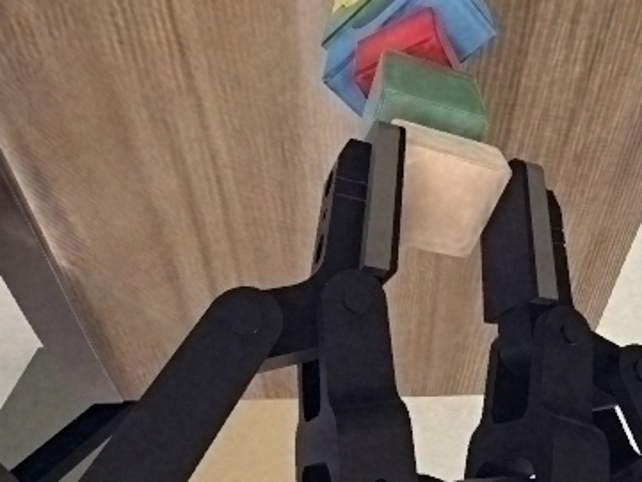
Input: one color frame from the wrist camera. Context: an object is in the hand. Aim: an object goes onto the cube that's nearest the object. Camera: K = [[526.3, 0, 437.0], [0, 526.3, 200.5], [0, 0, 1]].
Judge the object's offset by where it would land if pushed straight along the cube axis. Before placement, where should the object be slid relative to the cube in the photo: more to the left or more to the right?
It should be slid more to the left.

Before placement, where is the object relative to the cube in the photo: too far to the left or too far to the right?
It's too far to the right.

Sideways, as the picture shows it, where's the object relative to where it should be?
Too far right

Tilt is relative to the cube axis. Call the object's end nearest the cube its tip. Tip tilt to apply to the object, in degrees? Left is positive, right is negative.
-7°

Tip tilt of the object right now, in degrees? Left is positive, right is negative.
+7°

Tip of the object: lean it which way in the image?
Right

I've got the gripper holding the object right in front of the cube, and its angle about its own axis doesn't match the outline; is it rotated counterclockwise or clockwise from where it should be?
It's rotated 3° clockwise from where it should be.

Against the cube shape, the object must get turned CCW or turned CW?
CCW

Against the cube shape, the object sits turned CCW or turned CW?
CW

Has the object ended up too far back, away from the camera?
Yes

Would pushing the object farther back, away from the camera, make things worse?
Yes

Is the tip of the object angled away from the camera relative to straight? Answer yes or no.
yes

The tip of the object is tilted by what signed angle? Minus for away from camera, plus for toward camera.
-5°
